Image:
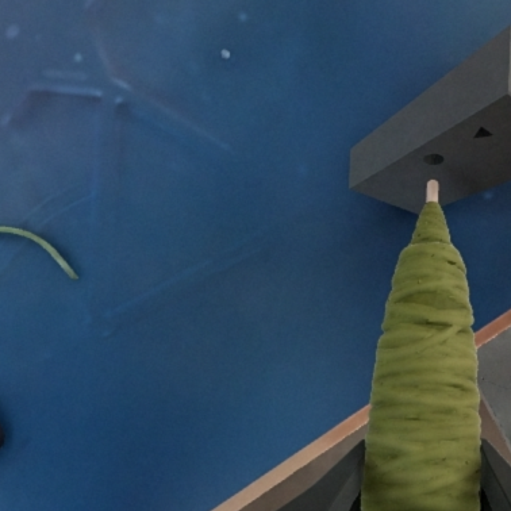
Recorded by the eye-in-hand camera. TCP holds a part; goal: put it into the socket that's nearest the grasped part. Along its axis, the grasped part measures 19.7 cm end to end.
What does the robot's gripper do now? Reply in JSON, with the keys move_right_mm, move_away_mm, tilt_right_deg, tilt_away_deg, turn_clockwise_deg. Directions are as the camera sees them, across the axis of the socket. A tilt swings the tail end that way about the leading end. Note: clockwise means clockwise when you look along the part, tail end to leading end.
{"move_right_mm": -0.1, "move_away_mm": 3.0, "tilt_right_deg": 0, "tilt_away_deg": 13, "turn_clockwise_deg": 0}
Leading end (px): (432, 182)
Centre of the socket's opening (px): (433, 159)
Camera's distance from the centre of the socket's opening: 14.8 cm
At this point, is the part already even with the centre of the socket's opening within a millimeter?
No
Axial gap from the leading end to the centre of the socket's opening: 10.6 mm
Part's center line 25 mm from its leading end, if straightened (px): (430, 247)
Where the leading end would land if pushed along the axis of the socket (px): (433, 155)
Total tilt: 13.2°
